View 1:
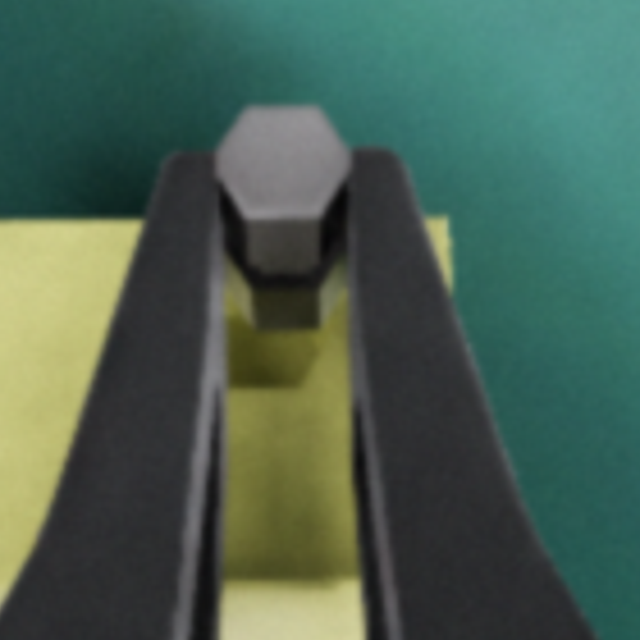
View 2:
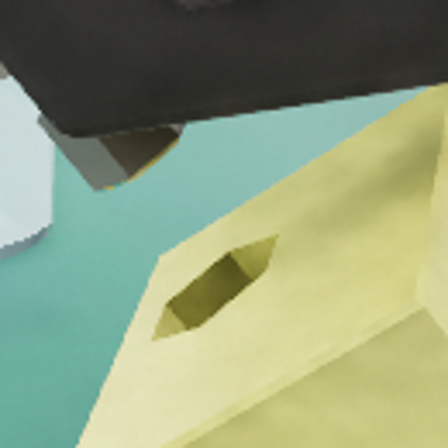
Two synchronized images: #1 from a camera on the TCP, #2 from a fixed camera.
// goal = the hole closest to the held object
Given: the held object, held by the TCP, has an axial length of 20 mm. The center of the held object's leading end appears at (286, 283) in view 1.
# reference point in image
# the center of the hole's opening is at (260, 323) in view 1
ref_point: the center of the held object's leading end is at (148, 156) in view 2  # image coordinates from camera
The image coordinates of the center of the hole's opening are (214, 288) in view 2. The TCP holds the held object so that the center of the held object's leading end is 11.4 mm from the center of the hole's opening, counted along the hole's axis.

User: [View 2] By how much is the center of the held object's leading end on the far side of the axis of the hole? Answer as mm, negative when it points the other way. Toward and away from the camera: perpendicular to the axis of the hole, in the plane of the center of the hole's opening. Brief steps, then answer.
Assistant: View 2: leading end at (148, 156), hole at (214, 288)
View 1: leading end at (286, 283), hole at (260, 323)
Let g be the gap along the axis, d the offset away from view 2's camera, and s the offset to the right in view 2
s ≈ 2.4 mm
In view 2 it looks 11.3 mm out along the axis: 0.96 g + 0.28 d = 11.3
In view 1 it looks 2.2 mm across the axis (right is positive): 0.92 d + 0.38 s = 2.2
Solving: g = 11.4 mm, d = 1.4 mm
Final answer: 1.4
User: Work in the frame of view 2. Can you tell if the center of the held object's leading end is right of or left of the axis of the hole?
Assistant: Right
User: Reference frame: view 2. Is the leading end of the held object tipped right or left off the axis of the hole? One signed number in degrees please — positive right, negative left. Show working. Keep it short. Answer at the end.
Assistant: Leading end at (148, 156)
10 mm back along its center line: (68, 59)
If it were straight, that would be at (69, 58)
The difference has a component of 1.6 px left
At about 12.85 px/mm, that's 1.6 / 12.85 = 0.1 mm
Its back end leans asin(0.1 / 10) = 1° that way, so its leading end points right
Final answer: 1
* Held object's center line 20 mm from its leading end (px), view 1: (282, 156)
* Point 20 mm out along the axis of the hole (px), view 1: (255, 214)
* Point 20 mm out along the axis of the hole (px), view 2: (58, 94)
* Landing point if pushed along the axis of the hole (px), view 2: (234, 265)
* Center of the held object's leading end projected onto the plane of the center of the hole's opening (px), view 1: (287, 340)
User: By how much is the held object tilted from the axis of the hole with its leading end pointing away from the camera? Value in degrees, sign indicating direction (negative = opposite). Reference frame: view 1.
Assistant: -1
